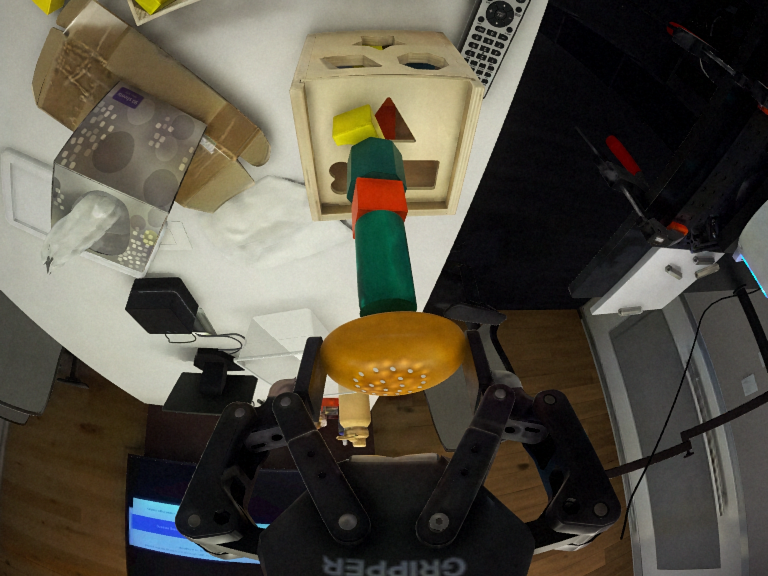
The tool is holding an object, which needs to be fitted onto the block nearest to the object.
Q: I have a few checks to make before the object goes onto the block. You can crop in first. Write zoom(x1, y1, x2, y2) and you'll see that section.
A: zoom(300, 230, 520, 450)
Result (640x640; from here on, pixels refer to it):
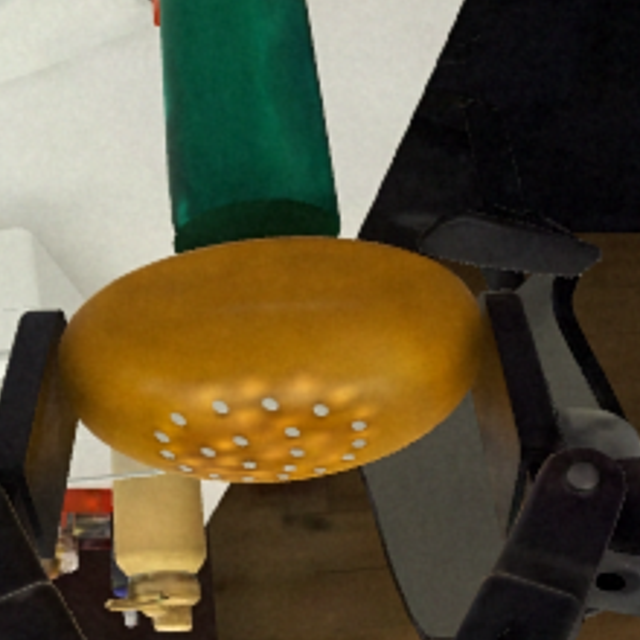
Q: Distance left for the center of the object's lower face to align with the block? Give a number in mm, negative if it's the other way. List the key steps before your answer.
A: Leading end at (270, 346), block at (257, 242)
Gap along the axis ≈ 20.2 mm
Pushed straight on, it lands at (259, 241)
Its miss has a component of 1.6 px right
Scale that way ≈ 5.6 px/mm
Offset = 1.6 / 5.6 = 0.3 mm
Final answer: 0.3
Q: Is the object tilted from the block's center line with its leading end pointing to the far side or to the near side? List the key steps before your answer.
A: If it were straight, the object would be seen about 68° from end-on
It's seen about 63° from end-on
Its rear end leans 68 - 63 = 5° to the near side, so its leading end points to the far side
Final answer: far side
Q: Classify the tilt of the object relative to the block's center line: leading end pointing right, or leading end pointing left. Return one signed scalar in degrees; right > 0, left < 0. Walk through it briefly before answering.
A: Leading end at (270, 346)
10 mm back along its center line: (275, 399)
If it were straight, that would be at (276, 401)
The difference has a component of 0.3 px left
At about 6.05 px/mm, that's 0.3 / 6.05 = 0.0 mm
Its rear end leans asin(0.0 / 10) = 0° that way
Final answer: 0
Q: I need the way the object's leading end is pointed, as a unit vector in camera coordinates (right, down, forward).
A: [-0.07, -0.80, 0.60]
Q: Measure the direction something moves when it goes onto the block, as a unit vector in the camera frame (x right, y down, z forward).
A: [-0.09, -0.85, 0.53]
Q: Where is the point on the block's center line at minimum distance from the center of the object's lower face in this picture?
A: (268, 346)
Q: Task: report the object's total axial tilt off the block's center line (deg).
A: 5°
